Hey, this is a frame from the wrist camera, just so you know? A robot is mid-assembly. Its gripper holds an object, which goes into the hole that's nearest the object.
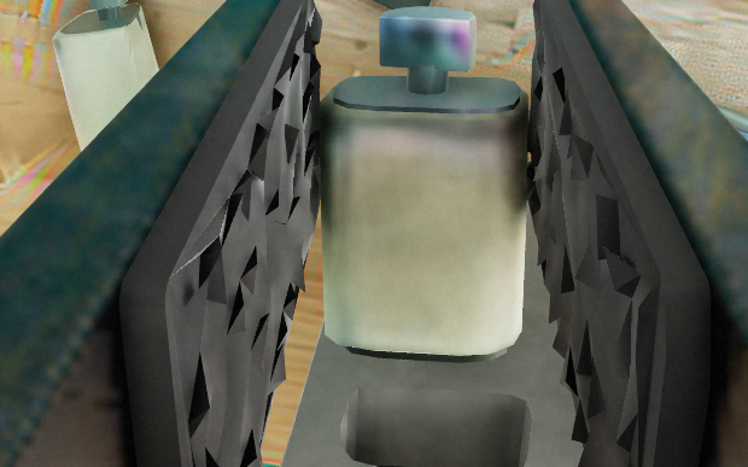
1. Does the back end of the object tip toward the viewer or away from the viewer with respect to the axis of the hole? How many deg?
4° away
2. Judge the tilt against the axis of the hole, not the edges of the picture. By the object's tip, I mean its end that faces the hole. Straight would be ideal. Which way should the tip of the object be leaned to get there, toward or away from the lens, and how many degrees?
Away from the lens, 4°
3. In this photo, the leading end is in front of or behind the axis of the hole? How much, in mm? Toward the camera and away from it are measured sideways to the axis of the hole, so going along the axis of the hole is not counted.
4.1 mm in front
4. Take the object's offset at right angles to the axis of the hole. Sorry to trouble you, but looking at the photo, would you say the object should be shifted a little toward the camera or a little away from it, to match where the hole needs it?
away
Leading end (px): x=424, y=334
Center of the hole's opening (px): x=437, y=428
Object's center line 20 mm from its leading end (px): x=425, y=151
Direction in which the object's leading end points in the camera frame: [-0.01, 0.97, 0.26]
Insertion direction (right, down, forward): [-0.07, 0.94, 0.33]
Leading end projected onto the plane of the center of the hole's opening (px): x=415, y=452
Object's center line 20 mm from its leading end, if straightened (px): x=437, y=157
